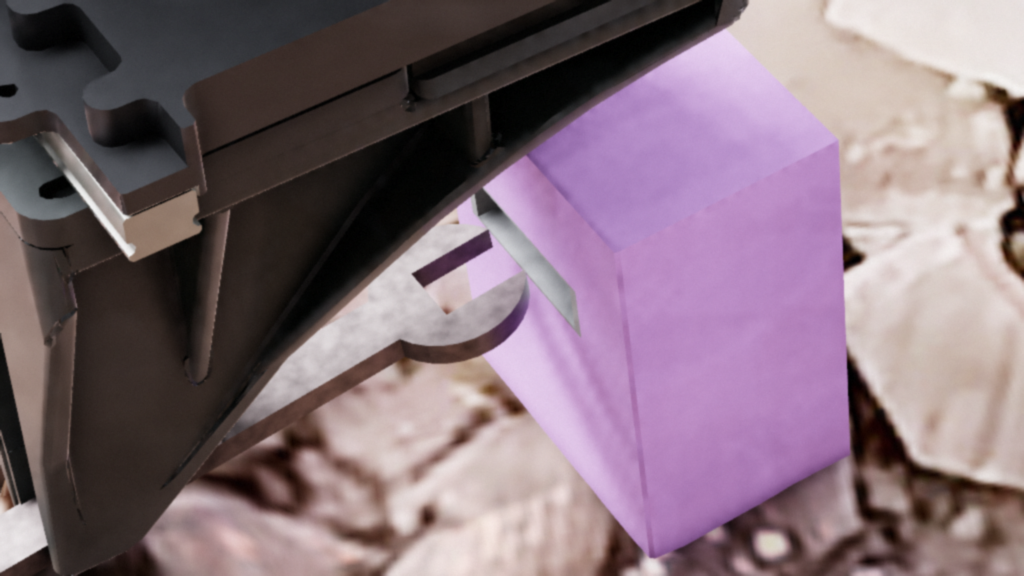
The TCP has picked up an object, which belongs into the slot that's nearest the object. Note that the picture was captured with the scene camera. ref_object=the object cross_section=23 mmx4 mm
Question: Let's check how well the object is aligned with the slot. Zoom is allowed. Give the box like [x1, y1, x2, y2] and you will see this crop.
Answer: [210, 70, 690, 550]
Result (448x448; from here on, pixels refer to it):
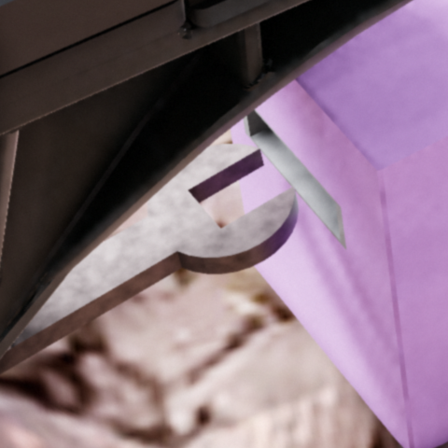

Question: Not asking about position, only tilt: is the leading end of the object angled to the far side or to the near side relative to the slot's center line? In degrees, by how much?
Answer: near side, 2 deg

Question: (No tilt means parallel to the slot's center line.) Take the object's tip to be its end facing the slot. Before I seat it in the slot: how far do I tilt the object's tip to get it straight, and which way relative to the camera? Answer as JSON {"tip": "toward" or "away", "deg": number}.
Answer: {"tip": "away", "deg": 2}

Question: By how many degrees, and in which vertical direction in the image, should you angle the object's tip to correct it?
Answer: 3° down

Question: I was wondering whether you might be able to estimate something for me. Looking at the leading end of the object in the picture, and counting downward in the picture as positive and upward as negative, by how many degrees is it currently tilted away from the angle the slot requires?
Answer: -3°

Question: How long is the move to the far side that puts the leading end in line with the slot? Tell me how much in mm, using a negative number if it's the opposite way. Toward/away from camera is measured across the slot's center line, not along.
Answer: 0.1
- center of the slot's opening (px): [291, 169]
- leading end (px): [278, 175]
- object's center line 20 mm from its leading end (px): [169, 239]
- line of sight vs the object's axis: 75 deg
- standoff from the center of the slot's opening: 2.4 mm
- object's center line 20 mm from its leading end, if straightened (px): [166, 231]
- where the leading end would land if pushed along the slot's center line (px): [291, 168]
